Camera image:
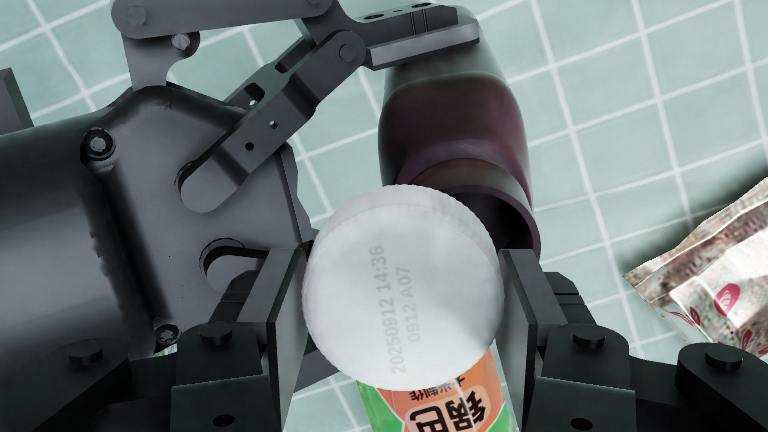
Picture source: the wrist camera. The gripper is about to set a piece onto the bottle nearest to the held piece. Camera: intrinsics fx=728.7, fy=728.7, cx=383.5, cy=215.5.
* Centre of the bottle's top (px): [467, 252]
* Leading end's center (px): [403, 274]
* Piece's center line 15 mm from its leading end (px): [402, 305]
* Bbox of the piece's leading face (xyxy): [308, 183, 498, 357]
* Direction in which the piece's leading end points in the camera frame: [0.03, -0.33, 0.94]
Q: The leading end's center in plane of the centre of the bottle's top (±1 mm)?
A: No
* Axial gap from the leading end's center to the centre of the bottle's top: 14.3 mm
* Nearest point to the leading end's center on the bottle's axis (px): [473, 282]
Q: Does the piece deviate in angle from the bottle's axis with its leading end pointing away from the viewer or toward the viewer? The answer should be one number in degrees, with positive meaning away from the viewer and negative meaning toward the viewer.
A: 5.6
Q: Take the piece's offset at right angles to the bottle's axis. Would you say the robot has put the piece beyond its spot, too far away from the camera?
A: No
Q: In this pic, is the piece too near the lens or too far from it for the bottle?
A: Too near
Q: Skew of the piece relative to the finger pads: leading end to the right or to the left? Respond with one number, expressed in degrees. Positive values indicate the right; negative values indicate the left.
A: 0.7
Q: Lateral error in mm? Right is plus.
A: -15.1 mm
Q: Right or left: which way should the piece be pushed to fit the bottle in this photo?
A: It should be pushed to the right.
